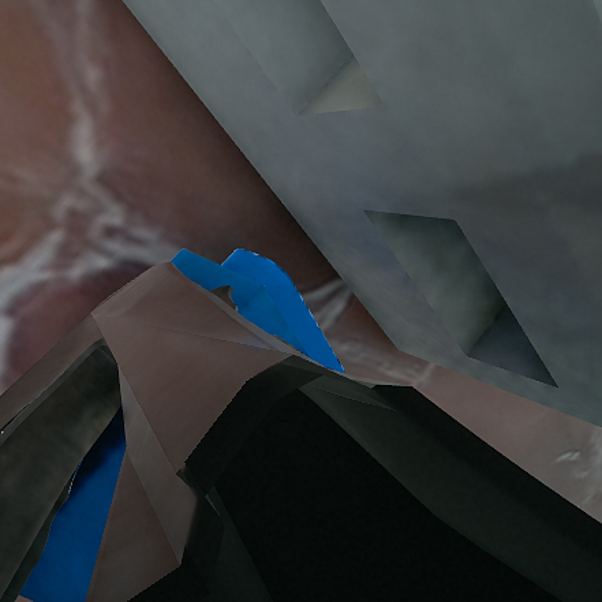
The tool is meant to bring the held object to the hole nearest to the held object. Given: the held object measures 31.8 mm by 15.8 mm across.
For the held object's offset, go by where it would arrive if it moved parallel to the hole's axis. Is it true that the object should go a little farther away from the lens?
Yes
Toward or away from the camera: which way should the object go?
Away from the camera
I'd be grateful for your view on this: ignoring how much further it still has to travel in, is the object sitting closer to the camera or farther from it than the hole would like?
closer
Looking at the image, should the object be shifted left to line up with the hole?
No
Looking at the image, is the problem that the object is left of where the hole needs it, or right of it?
It's left of it.
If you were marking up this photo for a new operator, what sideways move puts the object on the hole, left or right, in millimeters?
Right, 16 mm
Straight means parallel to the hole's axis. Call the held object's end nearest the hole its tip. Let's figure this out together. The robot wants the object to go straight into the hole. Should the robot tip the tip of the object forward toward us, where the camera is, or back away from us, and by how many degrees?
Forward toward us, 4 degrees.
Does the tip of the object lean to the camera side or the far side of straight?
It leans to the far side, by 4°.
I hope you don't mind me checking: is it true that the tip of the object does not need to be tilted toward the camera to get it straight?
No
